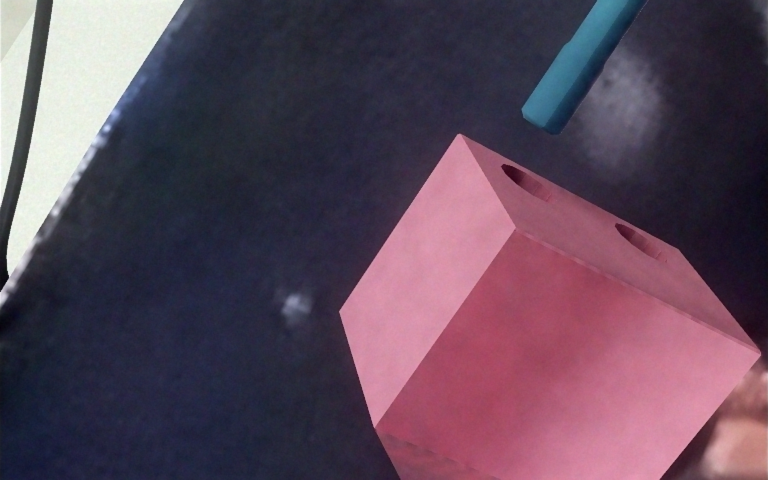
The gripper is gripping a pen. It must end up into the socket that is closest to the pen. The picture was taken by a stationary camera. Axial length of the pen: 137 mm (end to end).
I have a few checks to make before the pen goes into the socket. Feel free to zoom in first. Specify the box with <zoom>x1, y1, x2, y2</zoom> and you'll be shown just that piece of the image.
<zoom>450, 0, 730, 280</zoom>
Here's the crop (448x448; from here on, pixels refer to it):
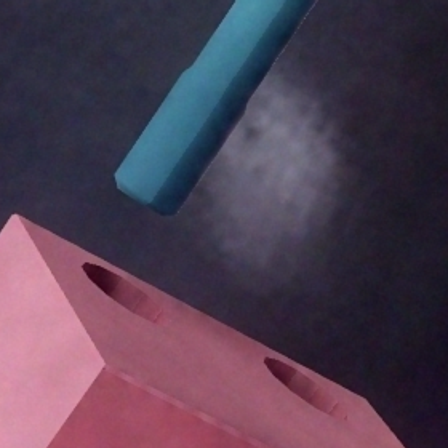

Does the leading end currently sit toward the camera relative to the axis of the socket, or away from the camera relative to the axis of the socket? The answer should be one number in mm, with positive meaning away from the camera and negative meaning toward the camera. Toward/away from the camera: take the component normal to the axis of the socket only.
8
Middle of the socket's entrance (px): (126, 293)

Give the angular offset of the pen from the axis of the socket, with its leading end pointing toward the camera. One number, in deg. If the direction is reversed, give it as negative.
9

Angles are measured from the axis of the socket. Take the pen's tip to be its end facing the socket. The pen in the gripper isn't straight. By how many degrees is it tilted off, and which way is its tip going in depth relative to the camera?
9°, tip toward the camera
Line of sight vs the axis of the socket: 77°
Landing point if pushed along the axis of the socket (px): (99, 261)
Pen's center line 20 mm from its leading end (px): (217, 88)
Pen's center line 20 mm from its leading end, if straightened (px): (218, 90)
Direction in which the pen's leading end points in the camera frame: [-0.55, 0.82, 0.16]
